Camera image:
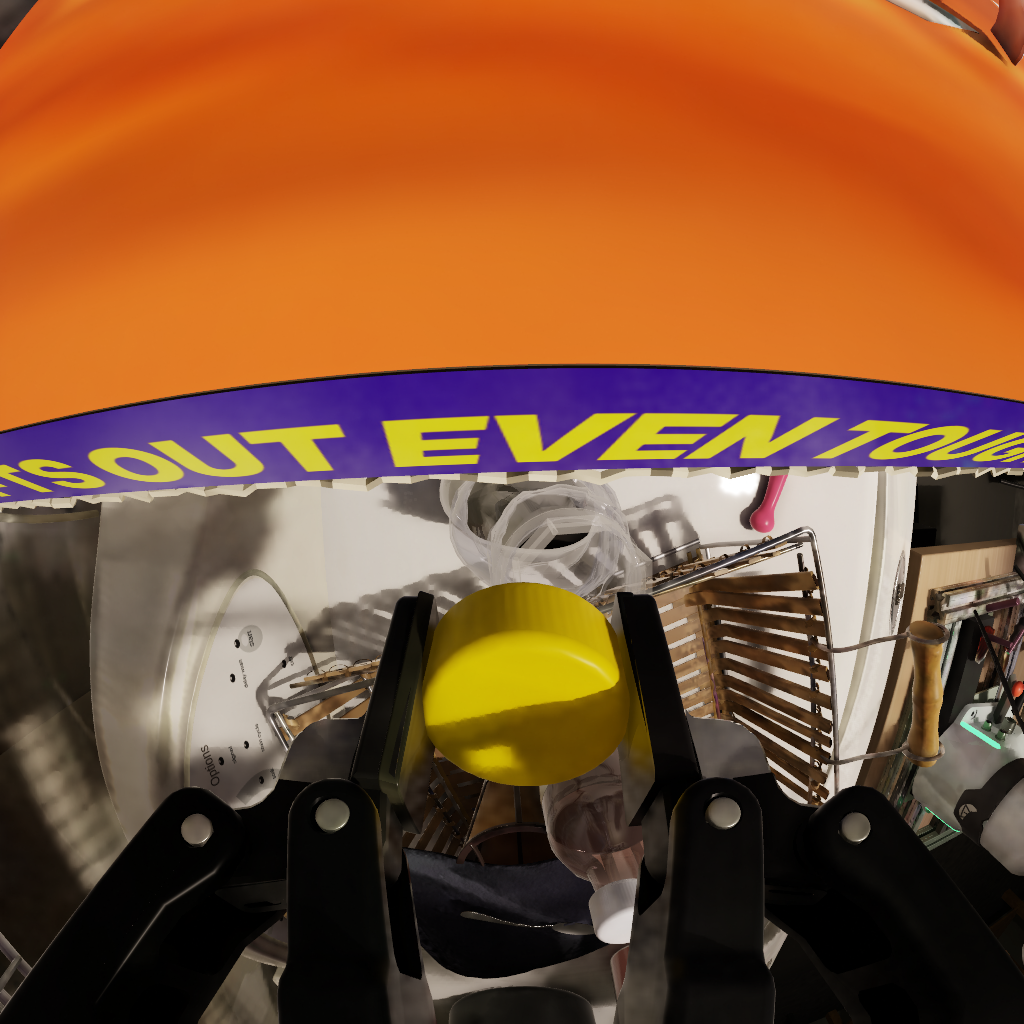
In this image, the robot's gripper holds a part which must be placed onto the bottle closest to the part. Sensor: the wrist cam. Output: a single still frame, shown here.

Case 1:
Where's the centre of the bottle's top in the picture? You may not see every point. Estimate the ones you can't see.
(585, 594)

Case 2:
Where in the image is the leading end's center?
(525, 663)

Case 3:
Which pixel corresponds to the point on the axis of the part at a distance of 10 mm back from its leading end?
(525, 700)

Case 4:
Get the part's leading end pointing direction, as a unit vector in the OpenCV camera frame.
[0.03, -0.38, 0.92]

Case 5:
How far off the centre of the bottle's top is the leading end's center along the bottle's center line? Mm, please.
11.4 mm

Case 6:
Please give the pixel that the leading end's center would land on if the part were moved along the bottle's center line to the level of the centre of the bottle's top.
(522, 640)

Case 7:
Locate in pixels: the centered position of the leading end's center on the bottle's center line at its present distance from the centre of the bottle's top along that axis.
(595, 613)

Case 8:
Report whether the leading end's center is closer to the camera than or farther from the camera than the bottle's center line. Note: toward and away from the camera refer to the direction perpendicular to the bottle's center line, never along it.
Farther

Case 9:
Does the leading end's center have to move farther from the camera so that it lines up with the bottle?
No

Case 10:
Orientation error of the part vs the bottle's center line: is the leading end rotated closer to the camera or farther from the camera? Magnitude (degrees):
12° closer

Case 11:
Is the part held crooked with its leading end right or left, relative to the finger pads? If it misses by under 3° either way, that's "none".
none

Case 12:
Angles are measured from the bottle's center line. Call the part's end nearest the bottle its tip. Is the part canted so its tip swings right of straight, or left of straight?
Right

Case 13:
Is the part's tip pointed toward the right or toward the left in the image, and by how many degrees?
Toward the right, 7°
